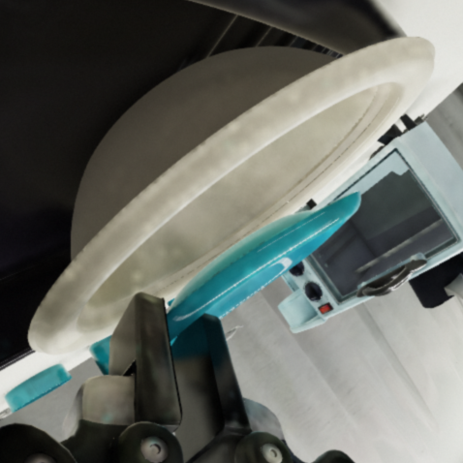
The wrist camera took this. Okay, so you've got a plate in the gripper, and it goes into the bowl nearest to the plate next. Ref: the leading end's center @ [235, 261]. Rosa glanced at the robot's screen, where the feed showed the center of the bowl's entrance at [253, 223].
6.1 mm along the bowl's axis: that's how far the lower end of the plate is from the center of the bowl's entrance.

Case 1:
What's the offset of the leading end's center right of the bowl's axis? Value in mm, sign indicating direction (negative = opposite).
-13.4

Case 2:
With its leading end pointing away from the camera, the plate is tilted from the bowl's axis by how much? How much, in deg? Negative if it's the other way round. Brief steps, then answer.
If it were straight, the plate would be seen about 87° from end-on
It's seen about 81° from end-on
Its rear end leans 87 - 81 = 6° towards the camera, so its leading end points away from the camera
Answer: 6

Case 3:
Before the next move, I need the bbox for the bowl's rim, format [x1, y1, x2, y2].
[72, 75, 416, 341]

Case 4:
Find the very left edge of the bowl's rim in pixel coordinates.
[99, 336]

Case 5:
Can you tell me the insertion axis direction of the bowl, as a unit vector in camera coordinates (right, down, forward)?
[-0.58, -0.80, 0.16]

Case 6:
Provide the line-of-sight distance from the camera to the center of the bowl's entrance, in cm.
12.2 cm

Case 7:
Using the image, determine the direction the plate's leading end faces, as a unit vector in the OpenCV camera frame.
[-0.57, -0.78, 0.26]

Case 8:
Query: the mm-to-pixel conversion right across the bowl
2.9

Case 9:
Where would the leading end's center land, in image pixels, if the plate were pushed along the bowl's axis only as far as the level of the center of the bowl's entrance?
[225, 248]

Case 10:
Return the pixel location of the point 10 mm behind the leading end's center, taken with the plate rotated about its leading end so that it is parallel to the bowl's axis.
[250, 283]
